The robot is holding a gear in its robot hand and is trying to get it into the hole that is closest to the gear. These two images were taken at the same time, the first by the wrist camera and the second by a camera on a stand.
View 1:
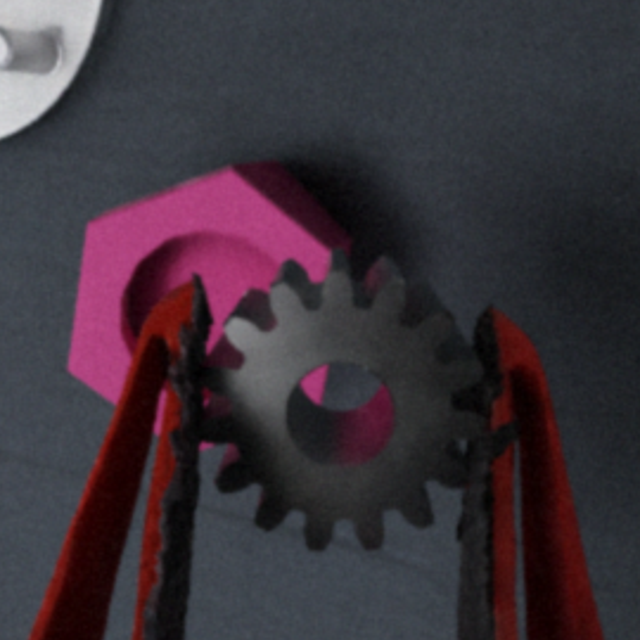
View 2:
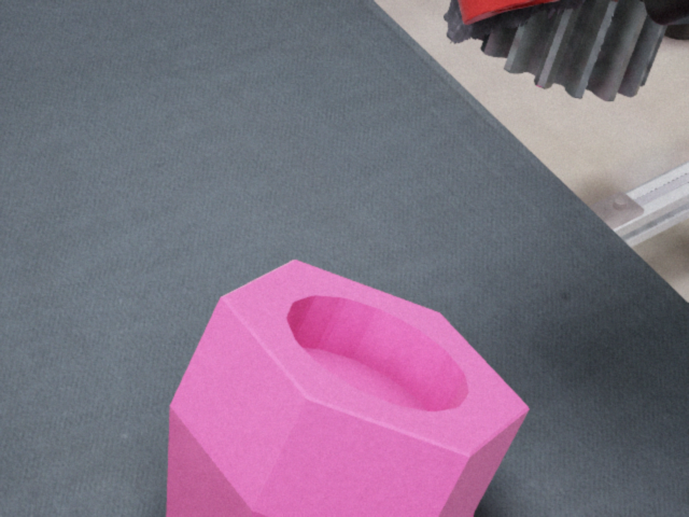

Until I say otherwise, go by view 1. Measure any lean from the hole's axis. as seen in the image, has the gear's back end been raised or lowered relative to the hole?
it's been raised.
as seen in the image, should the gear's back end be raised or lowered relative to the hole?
it should be lowered.
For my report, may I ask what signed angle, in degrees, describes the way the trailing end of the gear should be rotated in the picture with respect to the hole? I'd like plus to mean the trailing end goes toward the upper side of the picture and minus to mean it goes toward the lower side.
-2°
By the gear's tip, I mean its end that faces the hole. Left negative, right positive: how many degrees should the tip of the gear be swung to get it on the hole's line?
-9°
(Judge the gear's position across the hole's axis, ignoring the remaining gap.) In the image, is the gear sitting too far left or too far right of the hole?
Right
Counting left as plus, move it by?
24 mm
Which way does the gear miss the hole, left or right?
right
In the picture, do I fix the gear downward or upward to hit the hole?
Fix it downward in the picture.
